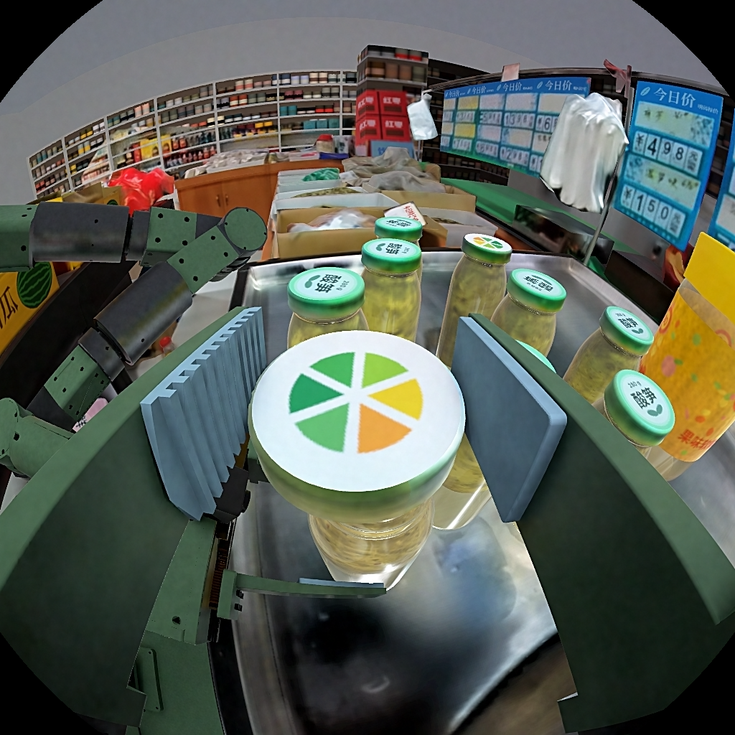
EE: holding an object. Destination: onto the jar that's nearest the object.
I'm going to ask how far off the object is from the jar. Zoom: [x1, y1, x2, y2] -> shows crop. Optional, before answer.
[220, 320, 550, 650]
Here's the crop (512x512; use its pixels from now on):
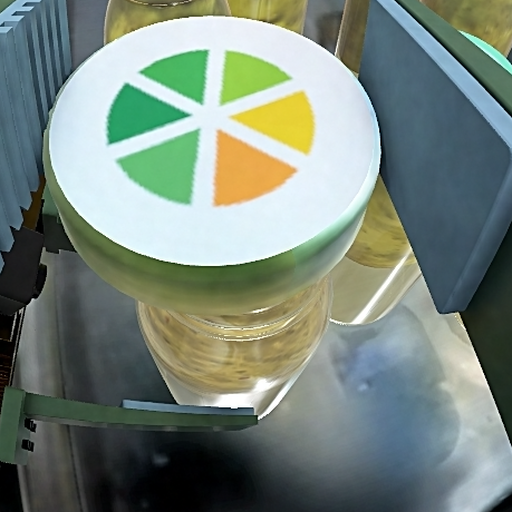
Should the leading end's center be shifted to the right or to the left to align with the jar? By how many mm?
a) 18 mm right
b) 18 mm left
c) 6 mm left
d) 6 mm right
d
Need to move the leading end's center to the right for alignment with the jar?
Yes
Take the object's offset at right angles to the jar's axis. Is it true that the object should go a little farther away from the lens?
Yes
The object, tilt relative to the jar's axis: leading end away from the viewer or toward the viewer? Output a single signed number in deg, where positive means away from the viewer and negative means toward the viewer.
0.4
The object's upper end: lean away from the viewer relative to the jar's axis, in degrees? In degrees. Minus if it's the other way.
-0.4
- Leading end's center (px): [212, 166]
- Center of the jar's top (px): [240, 225]
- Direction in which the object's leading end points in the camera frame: [-0.01, 0.73, 0.68]
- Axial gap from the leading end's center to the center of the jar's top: 34 mm
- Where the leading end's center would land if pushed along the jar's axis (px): [212, 255]
